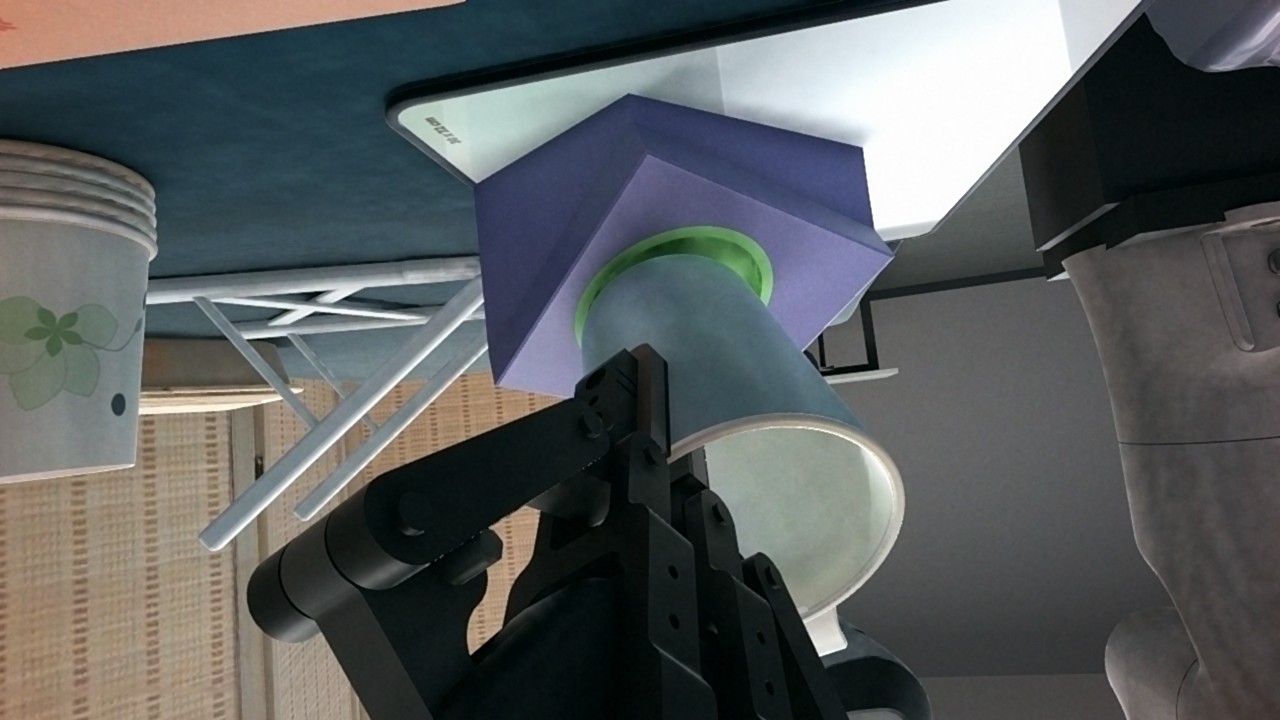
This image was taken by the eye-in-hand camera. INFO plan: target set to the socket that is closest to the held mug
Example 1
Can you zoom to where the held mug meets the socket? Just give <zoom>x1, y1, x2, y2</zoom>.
<zoom>360, 90, 970, 700</zoom>
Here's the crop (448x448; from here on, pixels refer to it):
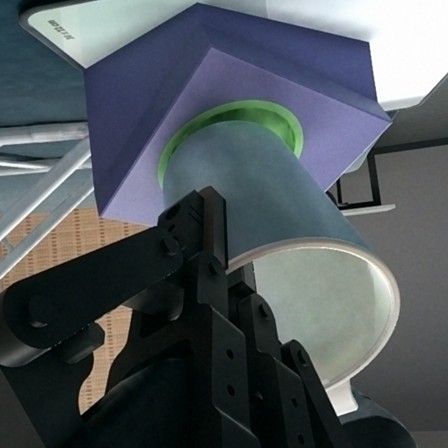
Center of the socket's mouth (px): [232, 161]
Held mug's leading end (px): [228, 180]
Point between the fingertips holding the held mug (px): [206, 227]
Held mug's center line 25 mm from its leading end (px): [239, 208]
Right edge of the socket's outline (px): [294, 134]
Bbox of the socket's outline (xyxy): [166, 107, 295, 206]
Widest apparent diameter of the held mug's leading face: 132 px
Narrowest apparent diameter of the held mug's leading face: 110 px
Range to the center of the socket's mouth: 26.2 cm
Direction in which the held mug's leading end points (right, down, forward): [-0.16, -0.54, 0.82]
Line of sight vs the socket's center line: 49°
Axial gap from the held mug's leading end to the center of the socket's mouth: 10.2 mm
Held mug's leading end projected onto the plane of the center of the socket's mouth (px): [222, 165]
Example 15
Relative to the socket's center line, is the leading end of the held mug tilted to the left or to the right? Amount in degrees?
1° right
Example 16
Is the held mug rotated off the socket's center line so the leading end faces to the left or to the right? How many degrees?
1° right
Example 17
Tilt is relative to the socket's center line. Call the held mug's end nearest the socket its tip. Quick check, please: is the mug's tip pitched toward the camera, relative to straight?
No
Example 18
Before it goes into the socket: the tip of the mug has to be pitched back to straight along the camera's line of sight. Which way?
Toward the lens
